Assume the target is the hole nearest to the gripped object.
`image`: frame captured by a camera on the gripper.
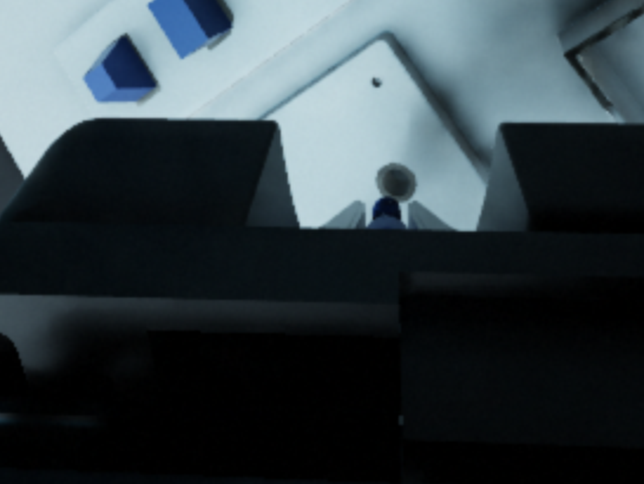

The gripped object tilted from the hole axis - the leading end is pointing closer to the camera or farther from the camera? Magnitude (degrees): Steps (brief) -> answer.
Leading end at (386, 211)
10 mm back along its center line: (386, 225)
If it were straight, that would be at (379, 232)
The difference has a component of 8.5 px closer to the camera
At about 3.46 px/mm, that's 8.5 / 3.46 = 2.5 mm
Its back end leans asin(2.5 / 10) = 14° that way, so its leading end points farther from the camera
Final answer: Farther, 14°
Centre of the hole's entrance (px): (396, 182)
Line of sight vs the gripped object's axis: 20°
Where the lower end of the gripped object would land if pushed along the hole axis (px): (396, 183)
